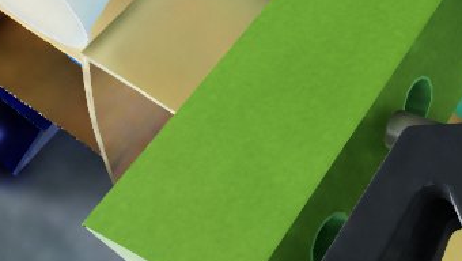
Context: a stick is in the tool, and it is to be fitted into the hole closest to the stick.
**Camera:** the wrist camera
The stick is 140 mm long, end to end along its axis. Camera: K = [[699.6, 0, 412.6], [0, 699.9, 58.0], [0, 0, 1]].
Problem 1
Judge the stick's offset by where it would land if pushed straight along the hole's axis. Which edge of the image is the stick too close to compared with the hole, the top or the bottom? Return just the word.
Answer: bottom
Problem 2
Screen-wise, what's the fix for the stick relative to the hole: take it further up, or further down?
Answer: Take it further up on the screen.
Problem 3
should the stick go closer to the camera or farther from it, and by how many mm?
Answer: farther from the camera, 9.6 mm
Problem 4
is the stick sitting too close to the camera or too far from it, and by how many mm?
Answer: too close to the camera, 9.6 mm
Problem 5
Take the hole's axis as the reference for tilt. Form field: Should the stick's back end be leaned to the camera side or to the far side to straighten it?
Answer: The back end should be leaned 6° to the camera side.
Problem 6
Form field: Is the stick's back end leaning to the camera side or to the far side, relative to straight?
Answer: The back end leans 6° to the far side.
